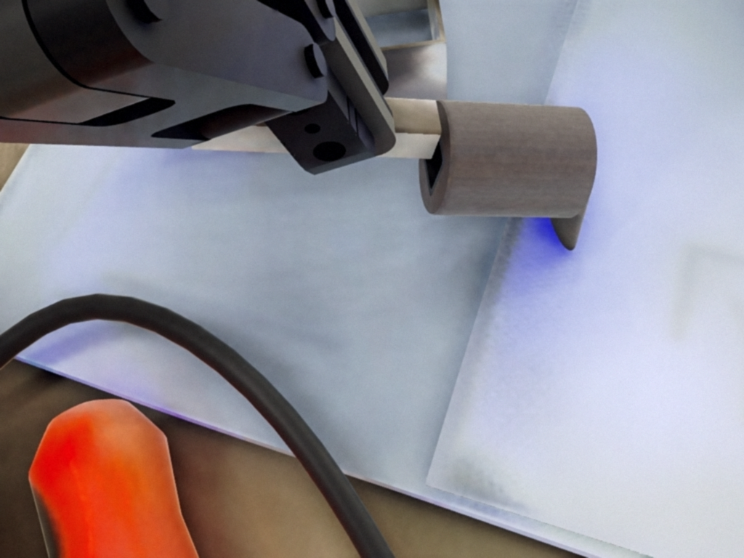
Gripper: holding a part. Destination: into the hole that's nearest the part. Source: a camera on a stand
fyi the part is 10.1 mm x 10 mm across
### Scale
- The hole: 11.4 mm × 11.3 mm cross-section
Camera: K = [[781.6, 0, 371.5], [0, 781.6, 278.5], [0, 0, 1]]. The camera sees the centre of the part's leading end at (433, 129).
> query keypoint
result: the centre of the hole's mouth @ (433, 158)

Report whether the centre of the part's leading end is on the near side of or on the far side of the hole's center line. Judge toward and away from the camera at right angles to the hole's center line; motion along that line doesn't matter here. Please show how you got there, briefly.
Leading end at (433, 129), hole at (433, 158)
Gap along the axis ≈ 2.1 mm
Pushed straight in, it lands at (441, 130)
Its miss has a component of 6.8 px to the near side
Scale that way ≈ 1.19 px/mm
Offset = 6.8 / 1.19 = 5.7 mm
=> near side

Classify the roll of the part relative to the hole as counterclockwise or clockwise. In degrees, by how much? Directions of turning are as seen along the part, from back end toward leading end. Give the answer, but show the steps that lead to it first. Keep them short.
Across its leading end, its midline runs from (429, 113) to (436, 146)
Matched to the hole, that would run from (429, 113) to (436, 146)
So it's rolled about 0°
=> 0°

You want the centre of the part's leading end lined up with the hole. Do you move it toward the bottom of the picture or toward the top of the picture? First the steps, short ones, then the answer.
Leading end at (433, 129), hole at (433, 158)
Gap along the axis ≈ 2.1 mm
Pushed straight in, it lands at (441, 130)
Its miss has a component of 28.0 px toward the top of the picture
Scale that way ≈ 4.31 px/mm
Offset = 28.0 / 4.31 = 6.5 mm
=> down

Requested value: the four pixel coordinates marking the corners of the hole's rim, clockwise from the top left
(435, 124), (442, 161), (430, 191), (424, 154)

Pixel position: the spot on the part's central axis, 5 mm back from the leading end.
(412, 128)

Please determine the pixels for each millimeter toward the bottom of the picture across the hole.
4.2

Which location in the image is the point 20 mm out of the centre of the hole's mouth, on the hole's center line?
(351, 155)

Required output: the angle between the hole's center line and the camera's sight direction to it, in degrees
74

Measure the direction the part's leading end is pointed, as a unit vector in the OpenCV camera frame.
[0.98, 0.01, 0.22]
